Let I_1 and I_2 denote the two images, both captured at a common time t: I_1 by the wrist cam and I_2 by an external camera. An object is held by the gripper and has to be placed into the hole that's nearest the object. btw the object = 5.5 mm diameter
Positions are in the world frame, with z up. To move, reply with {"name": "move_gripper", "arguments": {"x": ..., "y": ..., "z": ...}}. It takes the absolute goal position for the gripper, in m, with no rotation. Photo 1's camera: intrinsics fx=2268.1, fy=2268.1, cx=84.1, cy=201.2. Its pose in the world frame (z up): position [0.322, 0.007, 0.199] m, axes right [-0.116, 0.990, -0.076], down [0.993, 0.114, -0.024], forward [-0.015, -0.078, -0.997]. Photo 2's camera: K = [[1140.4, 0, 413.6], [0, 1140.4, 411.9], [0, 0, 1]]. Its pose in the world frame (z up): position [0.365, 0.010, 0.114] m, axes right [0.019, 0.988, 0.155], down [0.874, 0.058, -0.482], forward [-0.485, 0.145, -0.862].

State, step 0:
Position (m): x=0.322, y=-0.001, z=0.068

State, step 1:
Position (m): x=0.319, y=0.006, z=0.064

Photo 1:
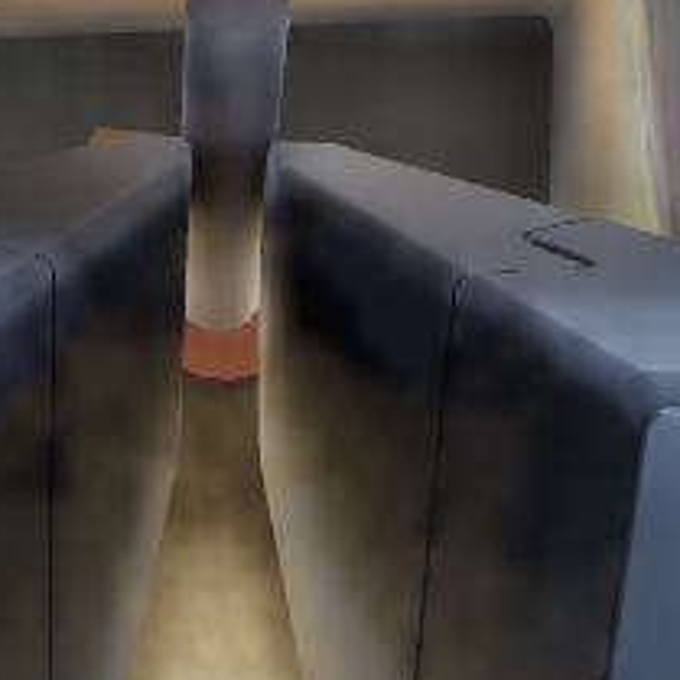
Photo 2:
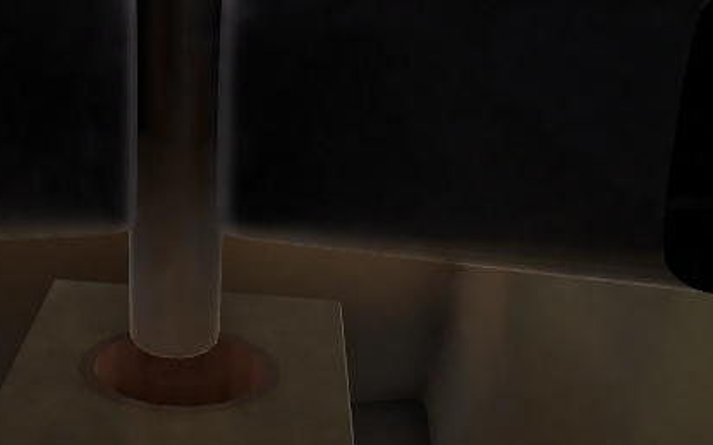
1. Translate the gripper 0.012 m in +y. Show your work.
Now at x=0.319, y=0.006, z=0.064
Move by x=0.000, y=0.012, z=0.000
x: 0.319 + 0.000 = 0.319
y: 0.006 + 0.012 = 0.018
z: 0.064 + 0.000 = 0.064
Answer: {"name": "move_gripper", "arguments": {"x": 0.319, "y": 0.018, "z": 0.064}}
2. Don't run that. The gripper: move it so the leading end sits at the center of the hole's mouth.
{"name": "move_gripper", "arguments": {"x": 0.320, "y": 0.006, "z": 0.062}}
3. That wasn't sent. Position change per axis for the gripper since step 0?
x=-0.003, y=0.007, z=-0.004
